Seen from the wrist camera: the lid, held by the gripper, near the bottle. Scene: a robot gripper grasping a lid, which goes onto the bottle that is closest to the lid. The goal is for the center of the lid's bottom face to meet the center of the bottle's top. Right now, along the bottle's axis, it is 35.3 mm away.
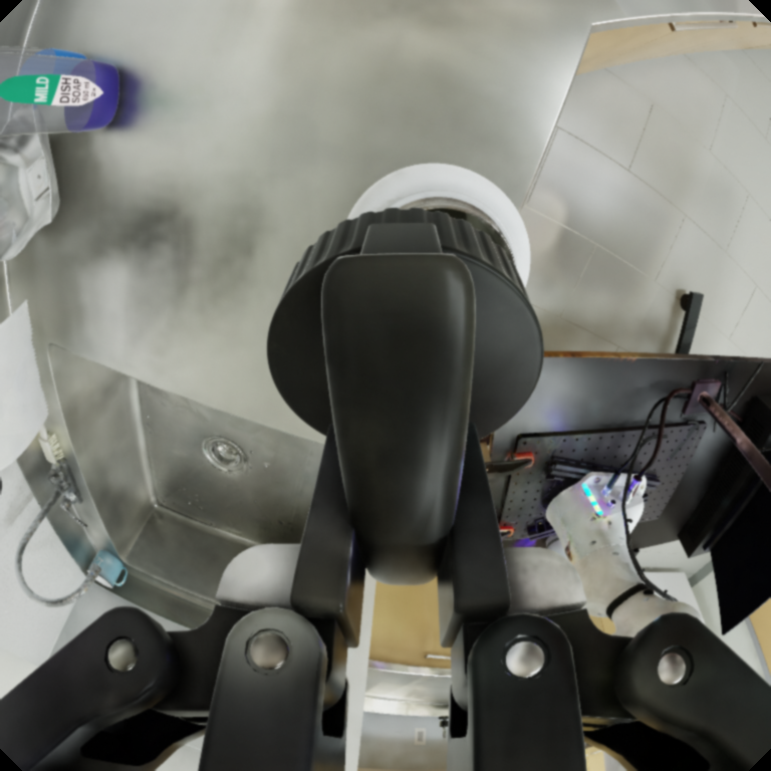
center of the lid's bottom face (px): x=405, y=324
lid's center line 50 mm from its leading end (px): x=402, y=481
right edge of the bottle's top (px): x=518, y=275
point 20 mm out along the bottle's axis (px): x=447, y=298
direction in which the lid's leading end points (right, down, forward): [0.05, -0.71, 0.71]
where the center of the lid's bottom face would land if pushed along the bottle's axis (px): x=406, y=288
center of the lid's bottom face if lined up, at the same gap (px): x=452, y=315
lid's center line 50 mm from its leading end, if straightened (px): x=399, y=441

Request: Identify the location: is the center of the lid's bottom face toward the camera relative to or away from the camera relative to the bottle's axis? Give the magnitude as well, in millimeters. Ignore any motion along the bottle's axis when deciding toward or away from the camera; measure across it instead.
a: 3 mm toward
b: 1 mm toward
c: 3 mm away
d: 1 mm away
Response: d

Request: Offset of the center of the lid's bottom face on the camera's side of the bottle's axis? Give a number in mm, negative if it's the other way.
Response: -1

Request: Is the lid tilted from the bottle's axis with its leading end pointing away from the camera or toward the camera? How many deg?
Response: toward, 13°

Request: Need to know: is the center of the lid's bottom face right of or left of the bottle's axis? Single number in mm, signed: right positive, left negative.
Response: -13

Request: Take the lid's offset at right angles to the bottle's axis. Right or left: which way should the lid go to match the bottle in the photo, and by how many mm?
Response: Right, 13 mm
